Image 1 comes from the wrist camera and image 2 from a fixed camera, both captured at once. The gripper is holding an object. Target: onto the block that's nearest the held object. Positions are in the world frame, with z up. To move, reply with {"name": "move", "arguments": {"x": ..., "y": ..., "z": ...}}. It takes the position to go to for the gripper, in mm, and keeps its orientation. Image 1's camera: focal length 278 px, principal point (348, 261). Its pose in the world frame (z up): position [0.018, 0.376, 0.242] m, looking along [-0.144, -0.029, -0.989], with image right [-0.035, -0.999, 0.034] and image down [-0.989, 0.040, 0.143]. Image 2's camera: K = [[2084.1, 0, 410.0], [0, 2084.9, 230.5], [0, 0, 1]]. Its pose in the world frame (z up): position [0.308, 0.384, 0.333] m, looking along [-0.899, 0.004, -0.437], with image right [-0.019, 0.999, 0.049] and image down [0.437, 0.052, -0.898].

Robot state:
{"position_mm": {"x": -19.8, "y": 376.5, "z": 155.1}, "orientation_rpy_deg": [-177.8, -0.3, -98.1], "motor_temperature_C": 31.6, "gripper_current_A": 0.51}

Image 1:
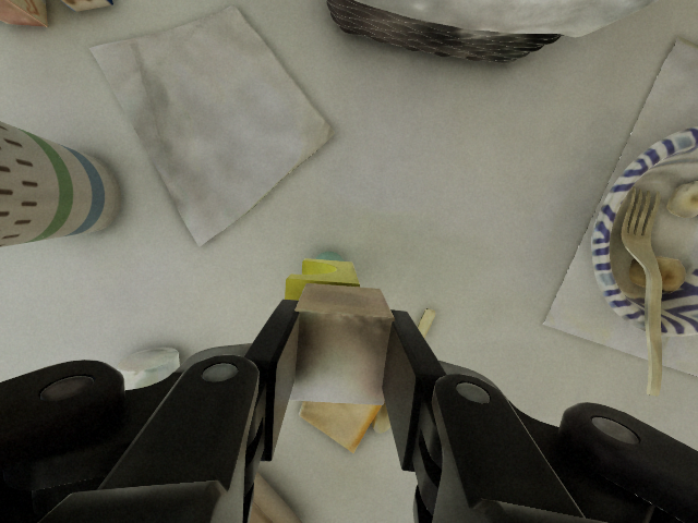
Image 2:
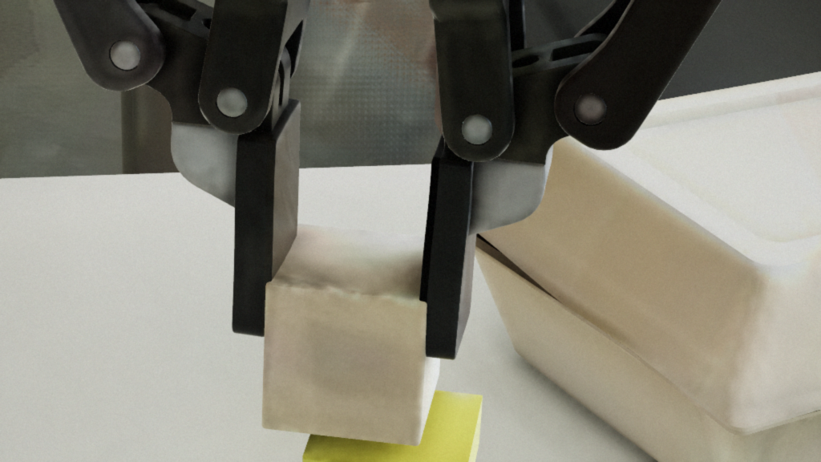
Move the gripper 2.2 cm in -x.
{"name": "move", "arguments": {"x": -41.8, "y": 376.5, "z": 155.1}}

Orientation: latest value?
[-177.8, -0.3, -98.1]
